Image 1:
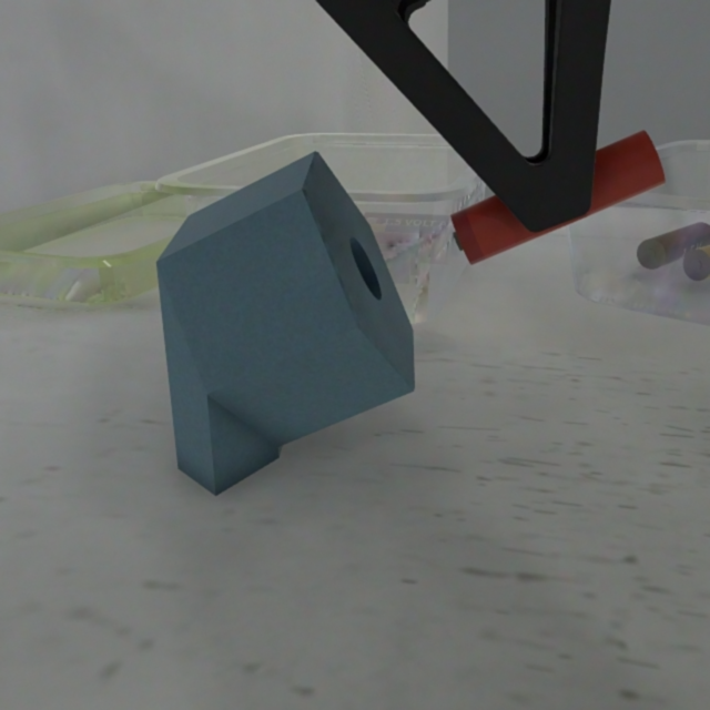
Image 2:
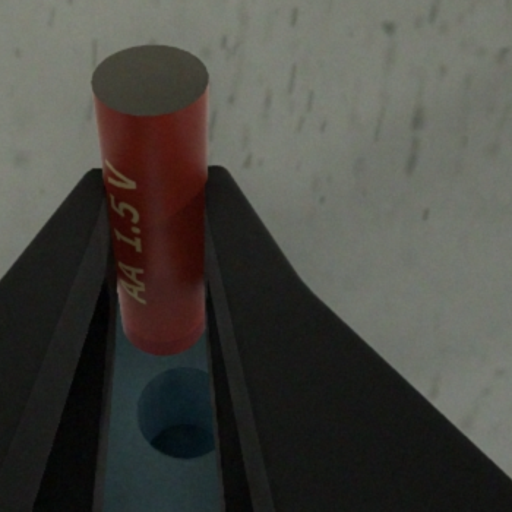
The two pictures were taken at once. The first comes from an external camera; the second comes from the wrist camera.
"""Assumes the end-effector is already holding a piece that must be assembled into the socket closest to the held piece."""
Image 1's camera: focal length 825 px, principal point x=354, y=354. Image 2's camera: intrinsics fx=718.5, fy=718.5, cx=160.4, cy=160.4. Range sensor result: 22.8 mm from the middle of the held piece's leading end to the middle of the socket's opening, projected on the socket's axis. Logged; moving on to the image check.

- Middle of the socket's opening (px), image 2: x=184, y=410
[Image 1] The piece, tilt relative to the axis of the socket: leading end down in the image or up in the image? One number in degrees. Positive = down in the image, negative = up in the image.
-1
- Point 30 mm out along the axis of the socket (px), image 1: x=477, y=217
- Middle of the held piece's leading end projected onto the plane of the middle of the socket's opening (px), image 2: x=167, y=390
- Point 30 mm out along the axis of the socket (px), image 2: x=183, y=318
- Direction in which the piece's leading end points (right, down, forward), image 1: [-0.90, 0.37, 0.24]
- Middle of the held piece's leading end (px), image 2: x=164, y=322
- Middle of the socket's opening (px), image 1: x=365, y=268
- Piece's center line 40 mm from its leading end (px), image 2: x=153, y=138
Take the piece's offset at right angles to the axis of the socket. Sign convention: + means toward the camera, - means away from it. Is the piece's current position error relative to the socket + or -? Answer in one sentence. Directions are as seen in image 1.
The error is -.
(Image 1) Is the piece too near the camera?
No
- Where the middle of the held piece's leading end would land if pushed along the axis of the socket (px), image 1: x=374, y=279
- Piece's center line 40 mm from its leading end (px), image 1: x=614, y=173
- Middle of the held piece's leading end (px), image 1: x=456, y=241
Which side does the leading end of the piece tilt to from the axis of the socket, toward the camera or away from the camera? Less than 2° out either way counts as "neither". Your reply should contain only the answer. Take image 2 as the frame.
neither
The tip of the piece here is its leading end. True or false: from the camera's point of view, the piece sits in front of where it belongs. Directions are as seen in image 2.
False
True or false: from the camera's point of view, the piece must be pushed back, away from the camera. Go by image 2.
False
